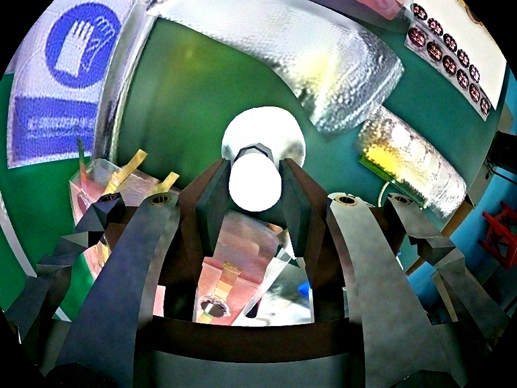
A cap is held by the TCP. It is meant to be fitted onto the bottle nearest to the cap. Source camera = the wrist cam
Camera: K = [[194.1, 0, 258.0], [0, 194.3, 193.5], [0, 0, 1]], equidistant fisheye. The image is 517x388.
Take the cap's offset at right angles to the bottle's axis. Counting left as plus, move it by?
2 mm
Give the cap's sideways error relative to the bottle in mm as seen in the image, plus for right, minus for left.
+2 mm
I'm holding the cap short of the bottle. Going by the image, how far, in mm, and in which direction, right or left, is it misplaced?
2 mm, right
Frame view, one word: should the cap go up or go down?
up
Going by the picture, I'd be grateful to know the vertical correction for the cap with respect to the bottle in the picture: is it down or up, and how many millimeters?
Up, 6 mm
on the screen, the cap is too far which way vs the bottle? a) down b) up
a
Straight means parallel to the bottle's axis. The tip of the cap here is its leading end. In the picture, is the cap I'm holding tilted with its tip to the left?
Yes
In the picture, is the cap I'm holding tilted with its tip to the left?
Yes
